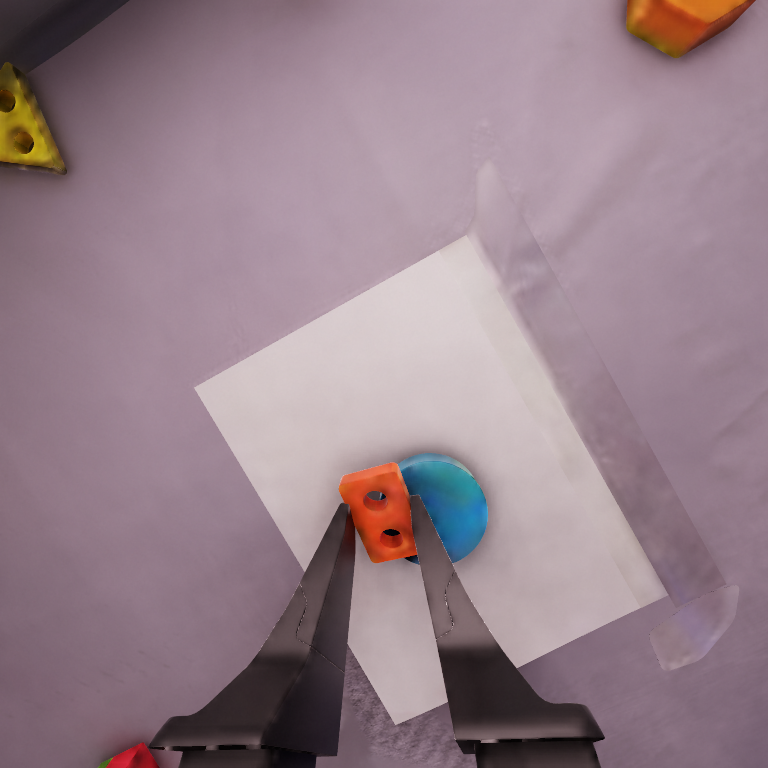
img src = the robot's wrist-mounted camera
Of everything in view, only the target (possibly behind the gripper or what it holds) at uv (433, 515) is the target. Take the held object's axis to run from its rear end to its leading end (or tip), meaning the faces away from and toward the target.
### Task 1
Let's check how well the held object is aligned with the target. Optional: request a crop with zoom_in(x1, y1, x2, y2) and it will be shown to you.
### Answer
zoom_in(240, 300, 540, 600)
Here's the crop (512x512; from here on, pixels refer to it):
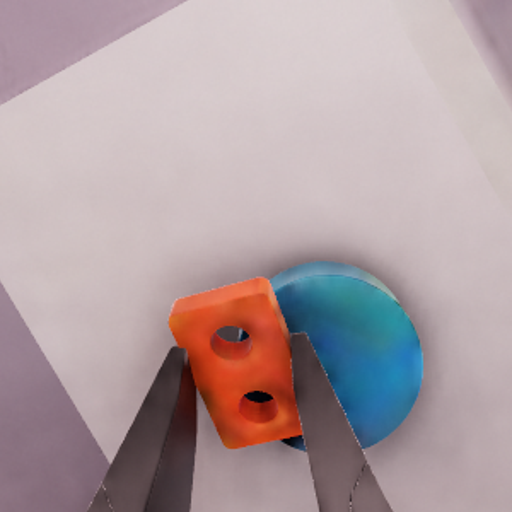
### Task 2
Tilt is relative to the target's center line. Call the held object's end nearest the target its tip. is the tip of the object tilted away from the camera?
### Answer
no
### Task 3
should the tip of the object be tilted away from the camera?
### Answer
yes
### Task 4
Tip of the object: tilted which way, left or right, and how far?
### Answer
3° to the right
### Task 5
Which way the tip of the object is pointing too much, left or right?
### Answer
It points too much to the right.
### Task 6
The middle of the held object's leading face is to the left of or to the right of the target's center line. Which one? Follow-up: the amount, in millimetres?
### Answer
left, 21.8 mm
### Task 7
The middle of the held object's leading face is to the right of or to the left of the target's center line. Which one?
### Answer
left
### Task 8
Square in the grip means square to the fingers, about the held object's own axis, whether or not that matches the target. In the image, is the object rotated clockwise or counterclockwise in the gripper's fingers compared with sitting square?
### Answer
counterclockwise
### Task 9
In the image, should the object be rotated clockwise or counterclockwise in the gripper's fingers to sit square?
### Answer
clockwise
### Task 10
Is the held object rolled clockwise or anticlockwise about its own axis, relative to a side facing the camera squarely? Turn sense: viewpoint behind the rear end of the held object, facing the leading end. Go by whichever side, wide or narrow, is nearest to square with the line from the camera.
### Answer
anticlockwise
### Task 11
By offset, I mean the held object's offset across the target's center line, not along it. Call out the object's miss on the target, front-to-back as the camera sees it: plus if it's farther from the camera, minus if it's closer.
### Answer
-9.1 mm
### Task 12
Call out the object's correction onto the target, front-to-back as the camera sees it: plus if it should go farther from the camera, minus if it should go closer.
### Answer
+9.1 mm
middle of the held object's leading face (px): (246, 356)
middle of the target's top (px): (329, 367)
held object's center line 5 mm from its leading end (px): (245, 370)
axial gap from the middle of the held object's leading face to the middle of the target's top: 9.7 mm
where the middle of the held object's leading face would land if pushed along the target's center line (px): (248, 340)
